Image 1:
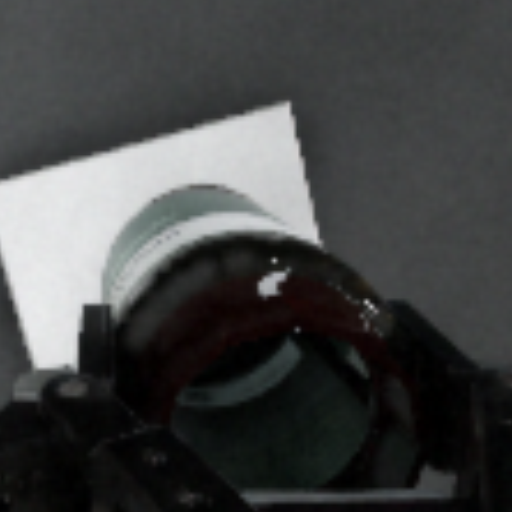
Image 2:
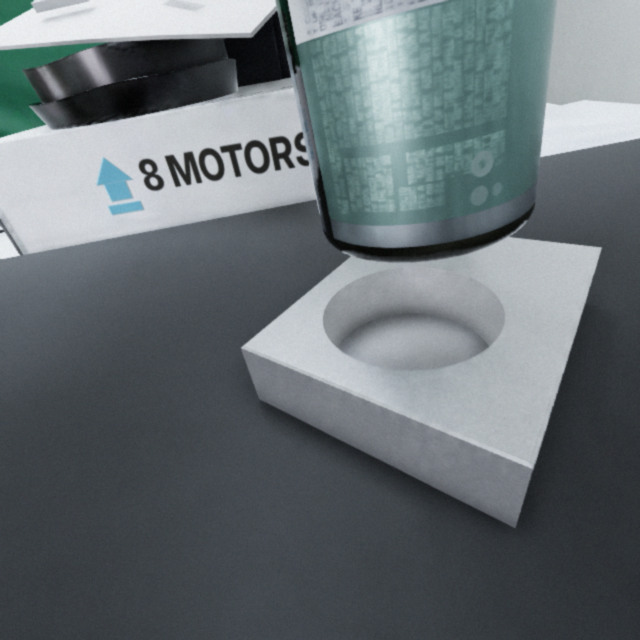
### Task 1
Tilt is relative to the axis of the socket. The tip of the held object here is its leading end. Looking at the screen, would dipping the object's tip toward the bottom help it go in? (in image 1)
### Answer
Yes

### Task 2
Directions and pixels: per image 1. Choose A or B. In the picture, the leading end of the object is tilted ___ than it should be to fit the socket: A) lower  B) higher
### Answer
B

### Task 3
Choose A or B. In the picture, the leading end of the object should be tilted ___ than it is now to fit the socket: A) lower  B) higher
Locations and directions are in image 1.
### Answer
A

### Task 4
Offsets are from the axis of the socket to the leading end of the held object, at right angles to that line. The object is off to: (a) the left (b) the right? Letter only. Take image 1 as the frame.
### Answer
a

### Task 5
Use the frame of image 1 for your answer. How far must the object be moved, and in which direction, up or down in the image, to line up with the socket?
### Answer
2 mm down

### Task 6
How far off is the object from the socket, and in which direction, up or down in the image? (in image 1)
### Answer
2 mm up

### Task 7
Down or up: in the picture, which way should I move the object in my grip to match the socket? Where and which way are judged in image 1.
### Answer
down
